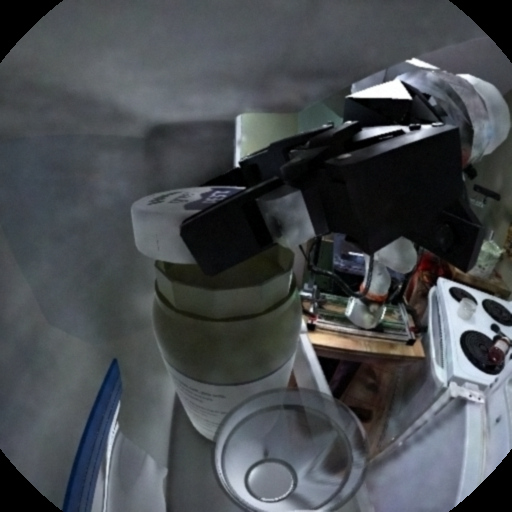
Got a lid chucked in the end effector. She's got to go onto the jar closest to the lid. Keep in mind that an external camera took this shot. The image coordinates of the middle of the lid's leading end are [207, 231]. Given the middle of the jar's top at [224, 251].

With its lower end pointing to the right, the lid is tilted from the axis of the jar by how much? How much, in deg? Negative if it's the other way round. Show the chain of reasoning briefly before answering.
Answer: Lower end at [207, 231]
10 mm back along its center line: [206, 212]
If it were straight, that would be at [206, 212]
The difference has a component of 0.0 px to the right
At about 1.95 px/mm, that's 0.0 / 1.95 = 0.0 mm
Its upper end leans asin(0.0 / 10) = 0° that way
Answer: 0

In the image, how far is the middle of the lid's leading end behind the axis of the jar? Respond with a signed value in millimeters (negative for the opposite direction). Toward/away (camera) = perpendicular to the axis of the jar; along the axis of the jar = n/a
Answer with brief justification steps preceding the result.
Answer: Lower end at [207, 231], jar at [224, 251]
Gap along the axis ≈ 6.4 mm
Pushed straight on, it lands at [208, 242]
Its miss has a component of 9.1 px away from the viewer
Scale that way ≈ 0.75 px/mm
Offset = 9.1 / 0.75 = 12.1 mm
Answer: 12.1

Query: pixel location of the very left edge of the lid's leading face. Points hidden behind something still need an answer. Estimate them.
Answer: [139, 235]

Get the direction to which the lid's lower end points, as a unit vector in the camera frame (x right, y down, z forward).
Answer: [-0.03, 0.90, 0.42]

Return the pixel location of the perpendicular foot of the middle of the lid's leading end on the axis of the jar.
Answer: [223, 238]

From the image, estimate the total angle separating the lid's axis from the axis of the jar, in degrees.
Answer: 0°
